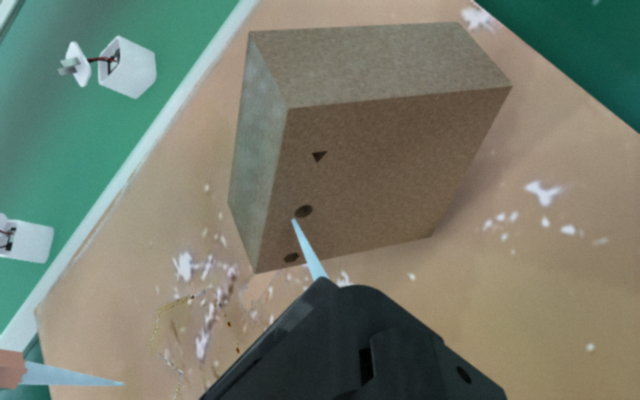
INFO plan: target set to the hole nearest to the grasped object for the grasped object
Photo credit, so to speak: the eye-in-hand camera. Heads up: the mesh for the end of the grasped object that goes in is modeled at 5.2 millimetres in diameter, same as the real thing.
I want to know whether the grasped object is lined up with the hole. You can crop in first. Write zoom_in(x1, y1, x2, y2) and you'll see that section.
zoom_in(240, 160, 360, 280)
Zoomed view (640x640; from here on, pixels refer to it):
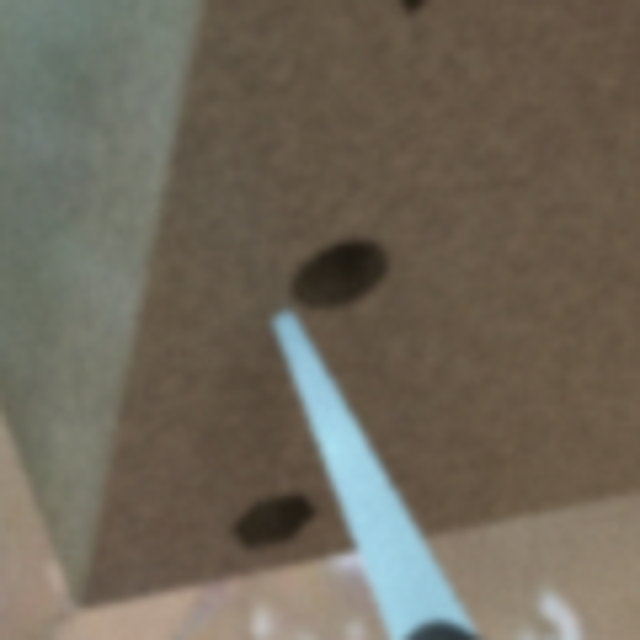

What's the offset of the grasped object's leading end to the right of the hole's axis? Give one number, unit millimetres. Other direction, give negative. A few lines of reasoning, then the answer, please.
Leading end at [284, 319], hole at [340, 275]
Gap along the axis ≈ 1.1 mm
Pushed straight in, it lands at [278, 307]
Its miss has a component of 69.0 px to the left
Scale that way ≈ 15.56 px/mm
Offset = 69.0 / 15.56 = 4.4 mm
So: -4.4

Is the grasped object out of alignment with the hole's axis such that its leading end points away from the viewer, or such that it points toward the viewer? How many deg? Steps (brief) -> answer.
Leading end at [284, 319]
20 mm back along its center line: [390, 546]
If it were straight, that would be at [396, 568]
The difference has a component of 20.1 px toward the viewer
At about 8.19 px/mm, that's 20.1 / 8.19 = 2.5 mm
Its rear end leans asin(2.5 / 20) = 7° that way, so its leading end points away from the viewer
So: 7° away

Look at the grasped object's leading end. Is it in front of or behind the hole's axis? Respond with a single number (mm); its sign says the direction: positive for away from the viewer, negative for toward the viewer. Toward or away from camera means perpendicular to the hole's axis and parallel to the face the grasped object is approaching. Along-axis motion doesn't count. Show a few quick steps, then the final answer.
Leading end at [284, 319], hole at [340, 275]
Gap along the axis ≈ 1.1 mm
Pushed straight in, it lands at [278, 307]
Its miss has a component of 3.1 px away from the viewer
Scale that way ≈ 8.79 px/mm
Offset = 3.1 / 8.79 = 0.4 mm
So: 0.4

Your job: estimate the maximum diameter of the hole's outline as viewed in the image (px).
104

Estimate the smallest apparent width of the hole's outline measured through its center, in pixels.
59

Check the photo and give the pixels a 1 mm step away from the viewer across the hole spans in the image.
8.8

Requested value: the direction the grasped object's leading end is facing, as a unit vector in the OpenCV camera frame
[-0.35, -0.66, 0.67]
